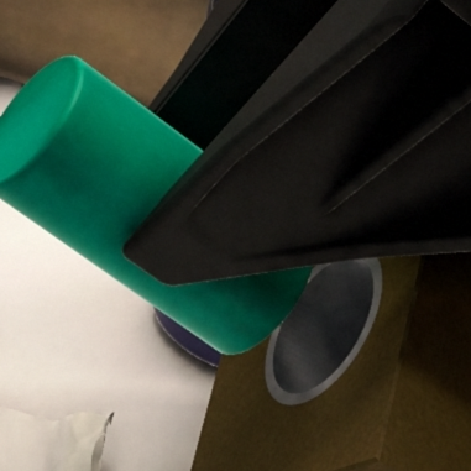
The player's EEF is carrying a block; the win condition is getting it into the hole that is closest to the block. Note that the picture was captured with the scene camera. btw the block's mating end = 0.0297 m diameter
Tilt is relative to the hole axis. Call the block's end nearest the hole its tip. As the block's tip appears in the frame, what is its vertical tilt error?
Tip tilted down
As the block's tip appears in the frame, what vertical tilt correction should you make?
Tip tilted up
